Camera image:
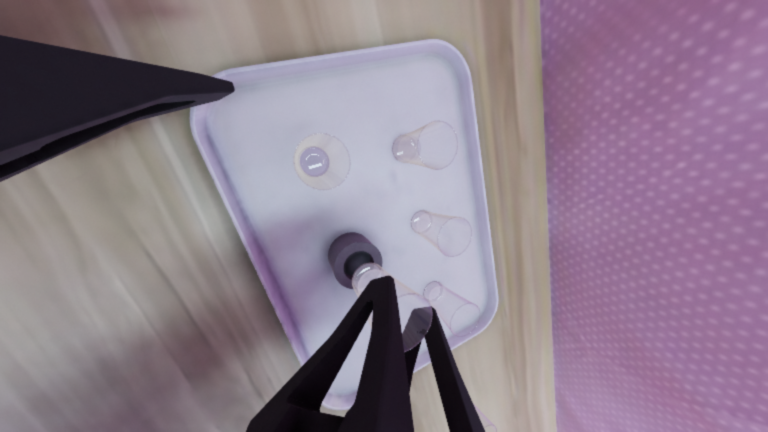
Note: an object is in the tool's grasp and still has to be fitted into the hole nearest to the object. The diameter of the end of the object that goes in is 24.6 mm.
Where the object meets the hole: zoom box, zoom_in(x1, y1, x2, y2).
zoom_in(280, 220, 430, 370)
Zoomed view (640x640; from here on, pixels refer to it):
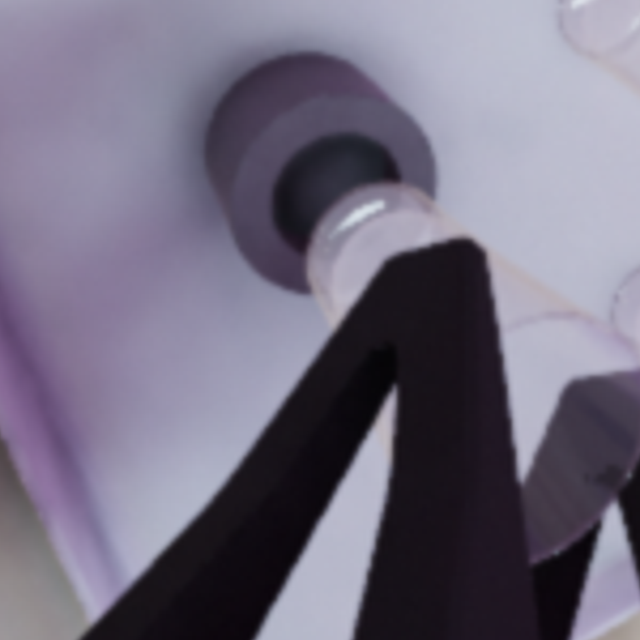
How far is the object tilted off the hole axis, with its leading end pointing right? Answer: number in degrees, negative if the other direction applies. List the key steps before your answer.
Leading end at (373, 247)
50 mm back along its center line: (515, 422)
If it were straight, that would be at (500, 426)
The difference has a component of 15.2 px right
At about 7.72 px/mm, that's 15.2 / 7.72 = 2.0 mm
Its back end leans asin(2.0 / 50) = 2° that way, so its leading end points left
Answer: -2
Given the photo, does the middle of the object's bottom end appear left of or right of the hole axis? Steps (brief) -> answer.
Leading end at (373, 247), hole at (338, 197)
Gap along the axis ≈ 26.9 mm
Pushed straight in, it lands at (329, 185)
Its miss has a component of 8.3 px left
Scale that way ≈ 5.21 px/mm
Offset = 8.3 / 5.21 = 1.6 mm
Answer: Left
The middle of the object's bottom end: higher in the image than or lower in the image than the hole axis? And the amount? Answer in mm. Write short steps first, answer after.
Leading end at (373, 247), hole at (338, 197)
Gap along the axis ≈ 26.9 mm
Pushed straight in, it lands at (329, 185)
Its miss has a component of 13.3 px up in the image
Scale that way ≈ 4.96 px/mm
Offset = 13.3 / 4.96 = 2.7 mm
Answer: Higher, 2.7 mm
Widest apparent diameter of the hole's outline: 138 px
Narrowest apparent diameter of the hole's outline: 118 px
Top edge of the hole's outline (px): (336, 133)
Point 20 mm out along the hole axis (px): (370, 242)
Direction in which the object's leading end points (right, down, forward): [-0.40, -0.20, 0.89]
